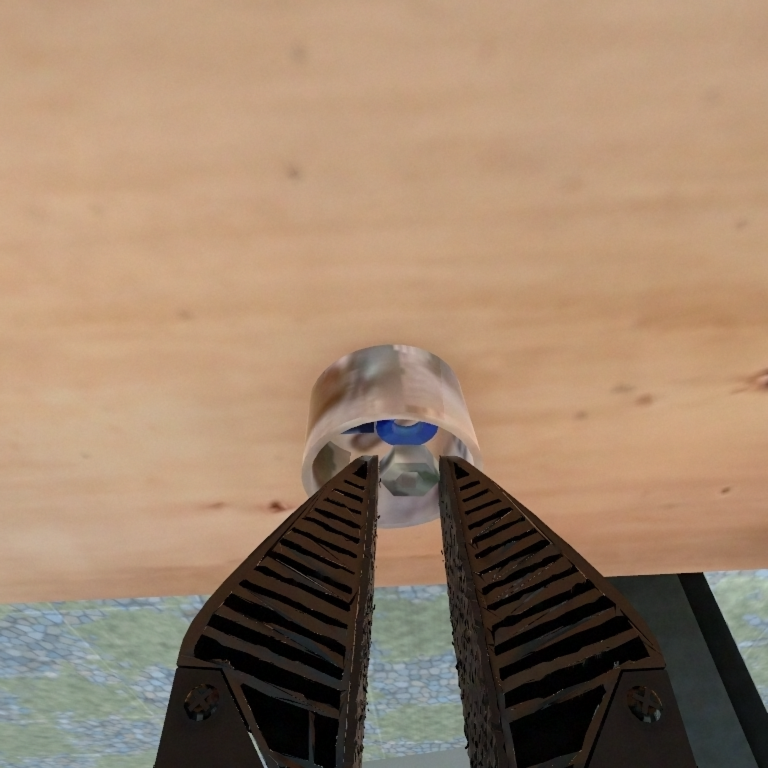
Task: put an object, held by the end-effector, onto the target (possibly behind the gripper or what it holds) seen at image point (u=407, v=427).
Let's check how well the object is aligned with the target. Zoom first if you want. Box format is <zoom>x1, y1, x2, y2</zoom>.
<zoom>310, 330, 500, 520</zoom>
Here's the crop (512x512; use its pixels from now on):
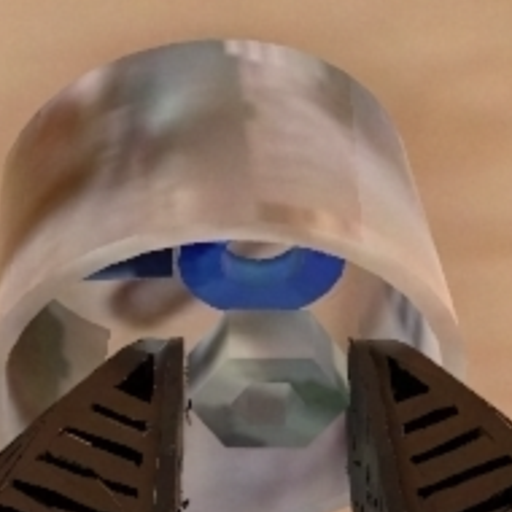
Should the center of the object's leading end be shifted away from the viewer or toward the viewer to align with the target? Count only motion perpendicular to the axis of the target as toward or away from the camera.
away
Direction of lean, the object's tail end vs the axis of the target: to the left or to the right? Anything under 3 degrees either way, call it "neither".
neither
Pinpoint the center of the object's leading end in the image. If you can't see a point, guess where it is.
[266, 356]
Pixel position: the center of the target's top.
[261, 261]
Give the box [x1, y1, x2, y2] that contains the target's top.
[178, 201, 345, 317]
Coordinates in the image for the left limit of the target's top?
[177, 266]
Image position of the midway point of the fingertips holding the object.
[265, 366]
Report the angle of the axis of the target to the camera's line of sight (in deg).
46 degrees
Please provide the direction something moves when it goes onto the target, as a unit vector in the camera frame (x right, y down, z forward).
[-0.01, -0.67, 0.74]
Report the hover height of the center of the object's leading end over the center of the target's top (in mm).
19.1 mm
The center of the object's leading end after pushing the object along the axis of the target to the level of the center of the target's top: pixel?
[256, 193]
